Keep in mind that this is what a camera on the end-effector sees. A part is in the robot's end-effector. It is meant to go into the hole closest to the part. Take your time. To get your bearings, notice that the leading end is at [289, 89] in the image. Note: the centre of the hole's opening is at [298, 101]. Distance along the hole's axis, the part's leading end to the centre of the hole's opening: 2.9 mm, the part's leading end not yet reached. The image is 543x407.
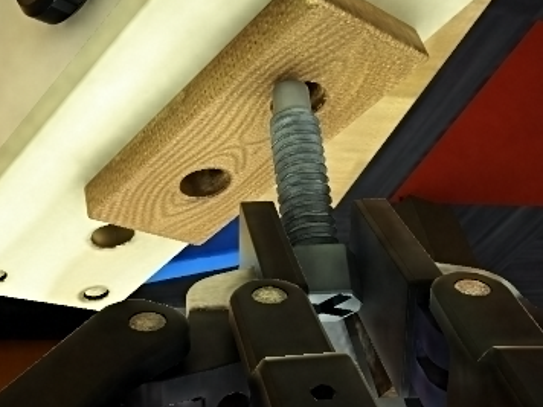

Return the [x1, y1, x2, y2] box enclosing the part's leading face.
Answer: [271, 78, 307, 99]
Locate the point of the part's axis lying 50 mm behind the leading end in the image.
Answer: [318, 298]
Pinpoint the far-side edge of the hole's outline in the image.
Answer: [304, 116]
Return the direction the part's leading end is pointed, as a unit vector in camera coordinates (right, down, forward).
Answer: [-0.05, -0.85, 0.53]
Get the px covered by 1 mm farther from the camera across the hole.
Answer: 2.5
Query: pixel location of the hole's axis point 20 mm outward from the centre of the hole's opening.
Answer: [322, 167]
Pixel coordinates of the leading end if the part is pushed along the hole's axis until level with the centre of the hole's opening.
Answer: [286, 79]
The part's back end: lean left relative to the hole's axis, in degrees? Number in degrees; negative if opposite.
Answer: 10
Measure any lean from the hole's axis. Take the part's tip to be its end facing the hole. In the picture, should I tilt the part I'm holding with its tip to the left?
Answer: Yes
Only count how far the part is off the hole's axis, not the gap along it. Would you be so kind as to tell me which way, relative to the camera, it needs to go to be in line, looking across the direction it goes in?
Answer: Away from the camera
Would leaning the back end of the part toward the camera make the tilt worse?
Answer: No
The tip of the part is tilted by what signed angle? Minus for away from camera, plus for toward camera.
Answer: +4°
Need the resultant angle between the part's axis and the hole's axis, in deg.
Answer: 10 deg
